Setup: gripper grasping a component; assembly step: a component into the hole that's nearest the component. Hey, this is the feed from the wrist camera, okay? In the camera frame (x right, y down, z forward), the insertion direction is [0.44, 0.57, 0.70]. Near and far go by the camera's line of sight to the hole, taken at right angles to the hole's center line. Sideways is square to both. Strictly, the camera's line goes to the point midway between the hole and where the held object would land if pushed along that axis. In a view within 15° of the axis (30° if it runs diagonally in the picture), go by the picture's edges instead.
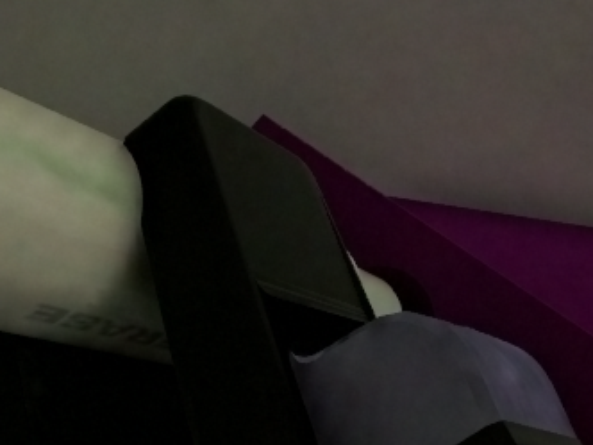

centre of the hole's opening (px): [366, 333]
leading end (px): [361, 326]
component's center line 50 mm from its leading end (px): [66, 231]
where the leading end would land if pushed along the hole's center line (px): [368, 333]
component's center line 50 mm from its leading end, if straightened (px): [130, 116]

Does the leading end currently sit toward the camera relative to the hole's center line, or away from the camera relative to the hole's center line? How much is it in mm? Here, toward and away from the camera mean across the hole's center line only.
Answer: 0 mm

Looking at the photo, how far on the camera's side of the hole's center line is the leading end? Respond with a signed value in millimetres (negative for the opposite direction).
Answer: 0

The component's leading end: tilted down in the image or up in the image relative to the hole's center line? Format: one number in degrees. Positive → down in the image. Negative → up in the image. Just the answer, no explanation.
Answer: -13

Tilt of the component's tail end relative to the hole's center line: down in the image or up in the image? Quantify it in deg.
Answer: down, 13°
